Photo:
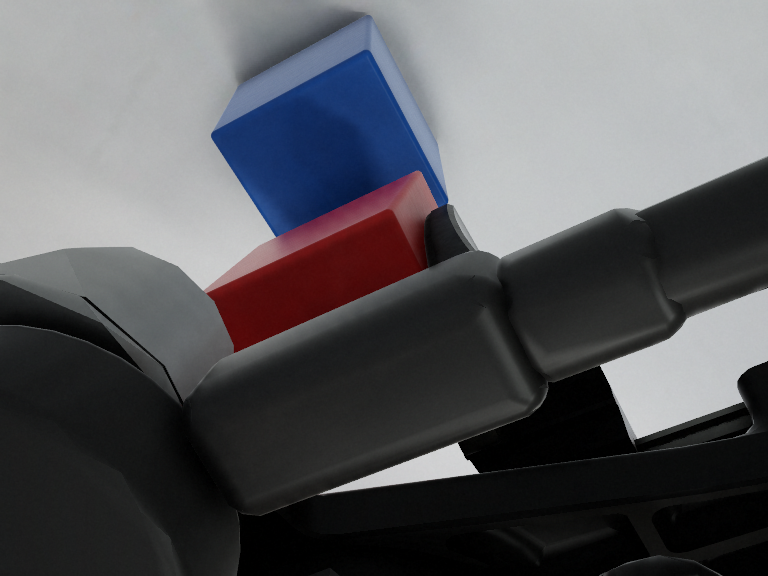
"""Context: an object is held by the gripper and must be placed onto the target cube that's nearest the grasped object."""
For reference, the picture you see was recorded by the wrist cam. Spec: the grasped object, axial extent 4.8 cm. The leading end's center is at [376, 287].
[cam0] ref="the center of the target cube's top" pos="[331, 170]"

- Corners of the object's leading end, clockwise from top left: [256, 246], [420, 168], [498, 329], [336, 394]
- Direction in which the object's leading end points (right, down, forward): [0.16, -0.30, 0.94]
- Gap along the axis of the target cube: 25 mm

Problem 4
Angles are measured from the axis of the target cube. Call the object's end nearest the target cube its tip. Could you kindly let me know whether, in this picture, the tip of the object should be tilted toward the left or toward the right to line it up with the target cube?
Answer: The tip should be tilted toward the left.

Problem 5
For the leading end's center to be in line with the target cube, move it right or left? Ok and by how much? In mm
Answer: Left, 14 mm

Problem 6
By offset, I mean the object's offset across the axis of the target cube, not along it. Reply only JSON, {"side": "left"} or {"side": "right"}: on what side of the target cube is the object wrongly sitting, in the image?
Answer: {"side": "right"}

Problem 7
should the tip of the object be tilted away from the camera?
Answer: no

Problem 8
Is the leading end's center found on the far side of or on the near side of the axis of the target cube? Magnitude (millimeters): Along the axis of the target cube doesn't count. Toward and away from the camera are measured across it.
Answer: Far side, 22 mm

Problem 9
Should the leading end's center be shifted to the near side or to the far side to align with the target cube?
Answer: Near side
